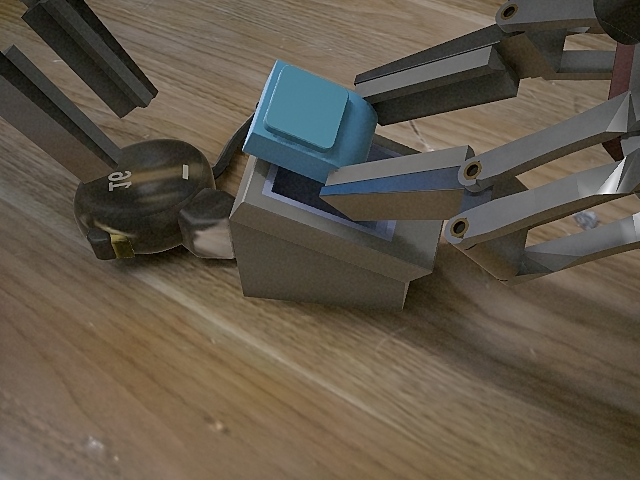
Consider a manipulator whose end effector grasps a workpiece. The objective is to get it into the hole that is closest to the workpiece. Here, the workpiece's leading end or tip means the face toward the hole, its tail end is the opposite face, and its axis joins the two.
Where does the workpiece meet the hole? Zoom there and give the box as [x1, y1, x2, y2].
[170, 0, 510, 340]
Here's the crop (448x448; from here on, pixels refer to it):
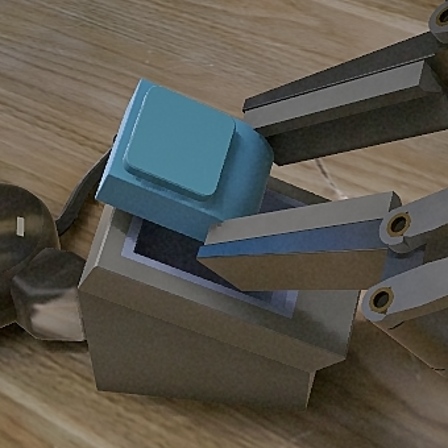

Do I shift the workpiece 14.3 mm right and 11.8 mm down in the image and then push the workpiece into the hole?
Yes. It's already straight, so go ahead.

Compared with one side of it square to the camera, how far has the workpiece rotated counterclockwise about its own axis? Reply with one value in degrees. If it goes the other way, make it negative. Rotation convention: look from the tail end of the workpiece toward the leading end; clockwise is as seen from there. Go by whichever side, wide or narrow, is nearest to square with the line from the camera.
+17
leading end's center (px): (184, 183)
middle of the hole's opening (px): (223, 231)
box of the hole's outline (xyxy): [133, 153, 308, 308]
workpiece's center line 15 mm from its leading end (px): (199, 163)
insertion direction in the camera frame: [-0.31, 0.22, 0.93]
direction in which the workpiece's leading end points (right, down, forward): [-0.29, 0.24, 0.92]
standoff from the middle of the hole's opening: 5.7 mm
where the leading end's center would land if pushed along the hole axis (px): (179, 189)
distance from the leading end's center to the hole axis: 18.6 mm
